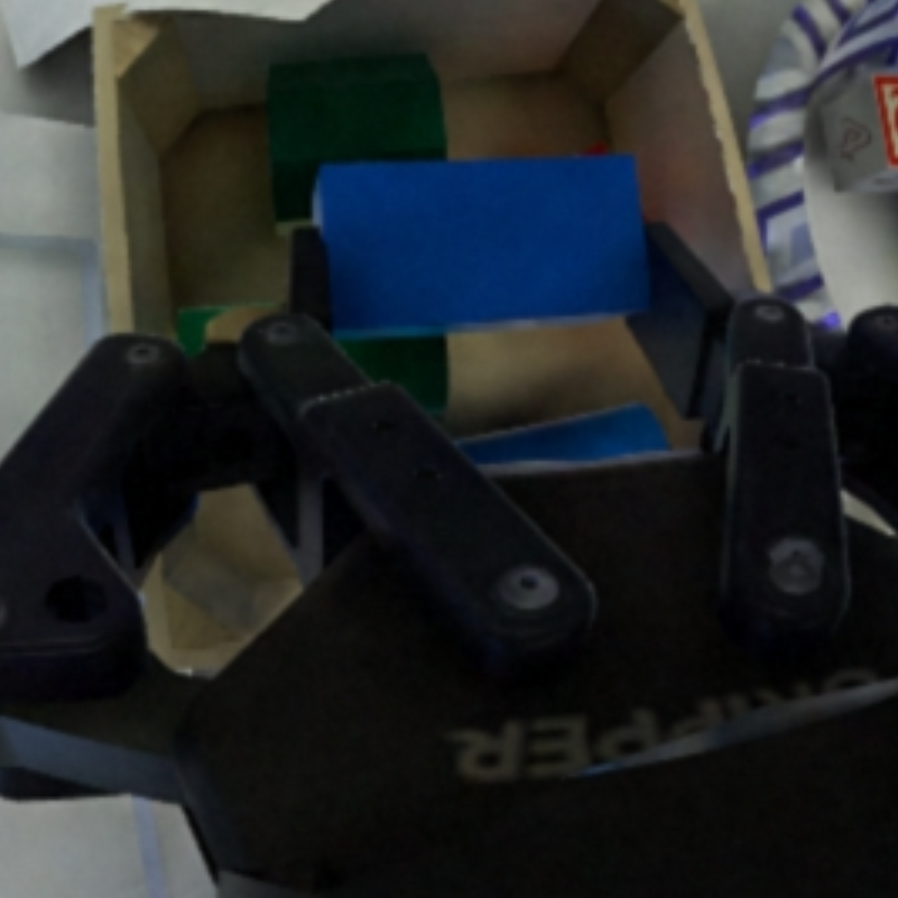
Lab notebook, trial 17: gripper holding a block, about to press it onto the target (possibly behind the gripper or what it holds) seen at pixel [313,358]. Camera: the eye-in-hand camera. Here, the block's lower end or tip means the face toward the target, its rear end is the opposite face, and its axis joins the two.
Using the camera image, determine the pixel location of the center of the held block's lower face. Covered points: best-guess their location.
[457, 263]
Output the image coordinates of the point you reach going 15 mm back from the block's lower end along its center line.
[473, 251]
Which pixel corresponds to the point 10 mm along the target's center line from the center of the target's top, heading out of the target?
[314, 355]
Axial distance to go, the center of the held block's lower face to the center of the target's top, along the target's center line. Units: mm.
Unclear when looking along the axis: probably 6 to 26 mm. A look from the side would settle it.
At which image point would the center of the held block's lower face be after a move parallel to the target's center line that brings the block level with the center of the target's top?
[446, 273]
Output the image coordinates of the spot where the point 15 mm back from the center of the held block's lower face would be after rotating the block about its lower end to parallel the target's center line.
[472, 250]
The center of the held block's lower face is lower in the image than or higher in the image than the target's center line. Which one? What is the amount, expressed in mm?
18 mm higher
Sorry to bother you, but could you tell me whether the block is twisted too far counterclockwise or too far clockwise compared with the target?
Clockwise
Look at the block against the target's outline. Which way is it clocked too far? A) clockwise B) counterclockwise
A
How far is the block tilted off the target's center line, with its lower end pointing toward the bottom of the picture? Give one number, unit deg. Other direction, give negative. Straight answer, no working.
-1
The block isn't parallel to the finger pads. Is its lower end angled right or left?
left
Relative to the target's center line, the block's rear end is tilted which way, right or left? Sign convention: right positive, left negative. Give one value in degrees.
+1
